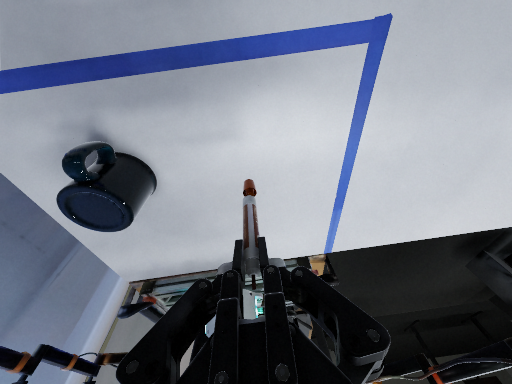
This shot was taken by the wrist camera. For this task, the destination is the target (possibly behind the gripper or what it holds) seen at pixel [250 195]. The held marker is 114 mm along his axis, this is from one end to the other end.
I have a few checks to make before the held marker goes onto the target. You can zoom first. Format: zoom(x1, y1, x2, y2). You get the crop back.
zoom(200, 160, 300, 260)
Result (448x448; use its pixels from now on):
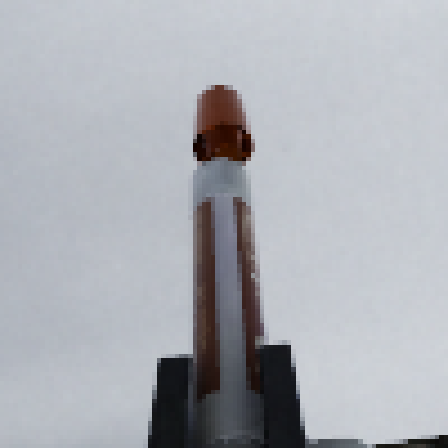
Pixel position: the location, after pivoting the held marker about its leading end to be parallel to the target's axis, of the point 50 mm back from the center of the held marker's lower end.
[232, 316]
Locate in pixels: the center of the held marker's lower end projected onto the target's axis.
[225, 167]
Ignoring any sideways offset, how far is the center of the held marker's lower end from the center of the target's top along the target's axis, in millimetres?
3 mm
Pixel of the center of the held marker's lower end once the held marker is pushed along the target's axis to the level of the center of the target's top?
[220, 175]
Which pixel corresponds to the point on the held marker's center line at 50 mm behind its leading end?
[227, 306]
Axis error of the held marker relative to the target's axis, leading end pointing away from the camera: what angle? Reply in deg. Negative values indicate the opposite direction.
4
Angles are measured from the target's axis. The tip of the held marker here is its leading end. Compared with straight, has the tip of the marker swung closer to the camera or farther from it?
farther
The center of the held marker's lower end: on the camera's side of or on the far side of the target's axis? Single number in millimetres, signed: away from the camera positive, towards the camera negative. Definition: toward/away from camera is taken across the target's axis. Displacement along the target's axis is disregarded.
6
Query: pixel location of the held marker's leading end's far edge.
[222, 206]
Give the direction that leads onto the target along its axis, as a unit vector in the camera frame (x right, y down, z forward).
[-0.09, -0.61, 0.79]
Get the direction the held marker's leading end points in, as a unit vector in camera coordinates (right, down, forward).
[-0.06, -0.55, 0.83]
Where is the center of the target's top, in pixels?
[224, 159]
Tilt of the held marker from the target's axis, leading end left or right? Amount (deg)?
right, 1 degree
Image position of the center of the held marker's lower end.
[220, 182]
